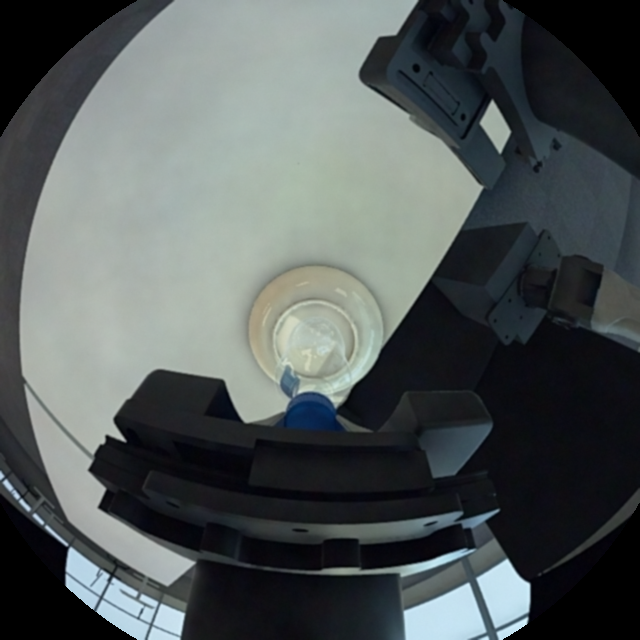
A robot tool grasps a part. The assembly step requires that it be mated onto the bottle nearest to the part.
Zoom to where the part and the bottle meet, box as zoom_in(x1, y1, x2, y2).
zoom_in(270, 370, 370, 470)
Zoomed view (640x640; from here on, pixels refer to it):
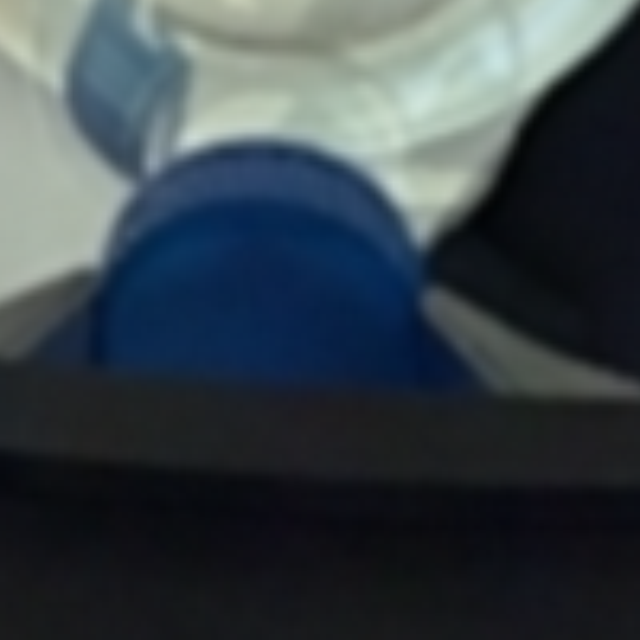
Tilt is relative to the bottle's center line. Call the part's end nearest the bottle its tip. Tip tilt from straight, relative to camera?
8° away from the camera.
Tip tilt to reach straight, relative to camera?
8° toward the camera.
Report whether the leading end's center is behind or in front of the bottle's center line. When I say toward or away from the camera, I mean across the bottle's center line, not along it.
in front
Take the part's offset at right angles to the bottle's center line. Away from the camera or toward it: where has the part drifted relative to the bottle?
Toward it
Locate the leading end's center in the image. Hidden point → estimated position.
(261,281)
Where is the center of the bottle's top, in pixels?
(262,238)
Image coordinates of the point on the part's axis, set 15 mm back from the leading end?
(254,353)
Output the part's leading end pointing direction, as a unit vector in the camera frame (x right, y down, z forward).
[0.01, -0.10, 1.00]
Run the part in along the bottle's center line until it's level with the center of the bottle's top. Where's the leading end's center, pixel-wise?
(266,221)
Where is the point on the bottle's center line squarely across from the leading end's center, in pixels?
(258,298)
